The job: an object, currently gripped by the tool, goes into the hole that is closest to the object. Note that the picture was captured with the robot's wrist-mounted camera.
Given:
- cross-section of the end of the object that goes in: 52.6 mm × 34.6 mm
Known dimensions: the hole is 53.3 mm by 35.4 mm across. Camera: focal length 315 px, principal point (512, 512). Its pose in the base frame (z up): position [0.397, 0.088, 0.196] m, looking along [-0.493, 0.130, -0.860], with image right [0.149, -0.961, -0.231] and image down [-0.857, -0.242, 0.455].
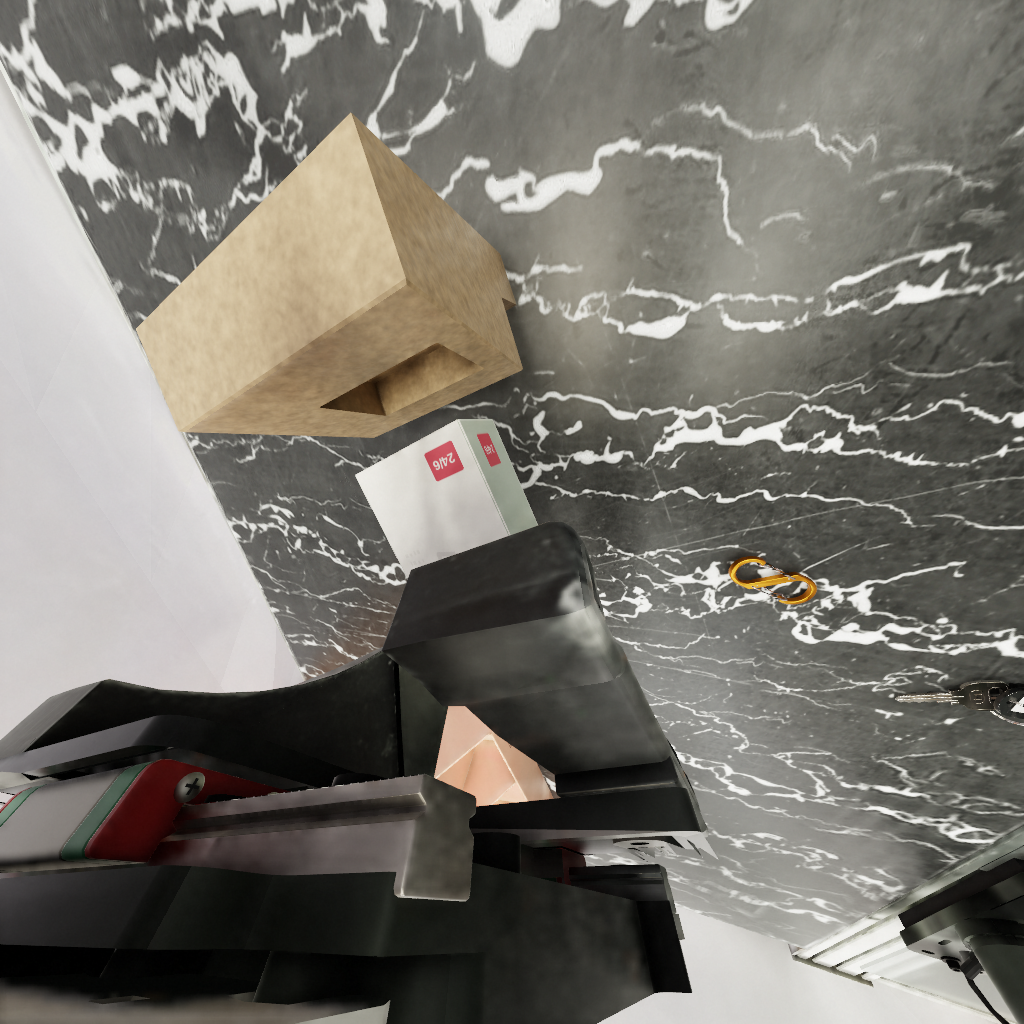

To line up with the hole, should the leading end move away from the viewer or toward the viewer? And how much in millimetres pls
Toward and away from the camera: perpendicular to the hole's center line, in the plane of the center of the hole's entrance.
10.8 mm toward

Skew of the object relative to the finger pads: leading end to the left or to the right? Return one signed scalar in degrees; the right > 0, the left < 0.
-1

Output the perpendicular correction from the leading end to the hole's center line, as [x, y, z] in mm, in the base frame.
[5.2, -3.4, 8.8]

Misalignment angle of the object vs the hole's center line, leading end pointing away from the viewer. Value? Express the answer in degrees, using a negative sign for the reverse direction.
-1

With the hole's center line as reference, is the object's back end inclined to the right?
yes

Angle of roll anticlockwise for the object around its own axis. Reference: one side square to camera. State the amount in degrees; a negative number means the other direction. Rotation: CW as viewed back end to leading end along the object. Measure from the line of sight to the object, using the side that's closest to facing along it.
31

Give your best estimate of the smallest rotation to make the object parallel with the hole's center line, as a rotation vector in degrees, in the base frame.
[-4, 3, -5]
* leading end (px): (426, 445)
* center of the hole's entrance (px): (406, 386)
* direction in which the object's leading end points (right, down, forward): [-0.40, -0.90, -0.14]
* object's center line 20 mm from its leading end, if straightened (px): (441, 490)
